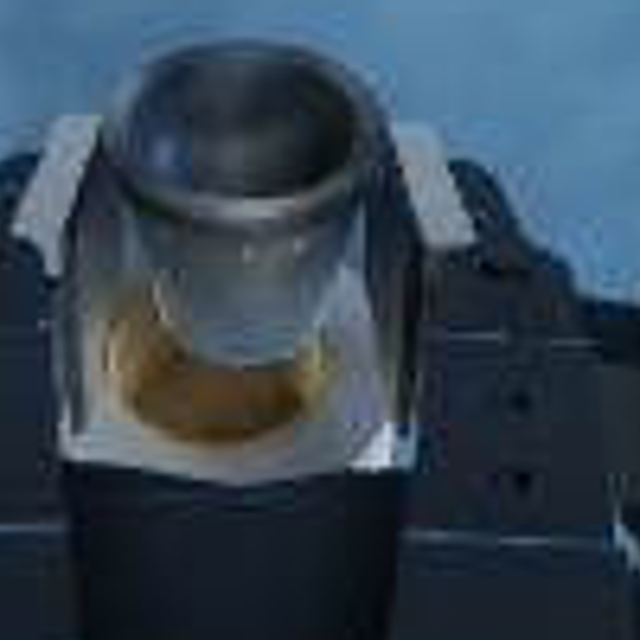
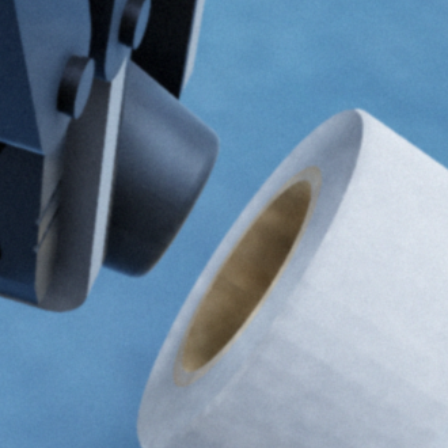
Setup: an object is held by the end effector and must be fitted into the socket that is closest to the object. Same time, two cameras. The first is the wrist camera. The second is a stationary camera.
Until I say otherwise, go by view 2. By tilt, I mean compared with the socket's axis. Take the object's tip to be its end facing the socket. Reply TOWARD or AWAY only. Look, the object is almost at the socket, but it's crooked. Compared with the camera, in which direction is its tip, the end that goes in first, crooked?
TOWARD
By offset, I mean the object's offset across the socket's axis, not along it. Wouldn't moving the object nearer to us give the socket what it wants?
Yes
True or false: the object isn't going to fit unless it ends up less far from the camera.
True
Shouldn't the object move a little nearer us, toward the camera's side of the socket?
Yes
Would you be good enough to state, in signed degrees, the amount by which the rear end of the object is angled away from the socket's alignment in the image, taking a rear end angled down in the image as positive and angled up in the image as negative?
+3°
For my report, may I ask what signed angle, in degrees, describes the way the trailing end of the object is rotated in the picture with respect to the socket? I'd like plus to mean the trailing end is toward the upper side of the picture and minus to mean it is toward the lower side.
-3°
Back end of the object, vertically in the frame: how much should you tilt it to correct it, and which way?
3°, up
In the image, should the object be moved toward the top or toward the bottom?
Bottom
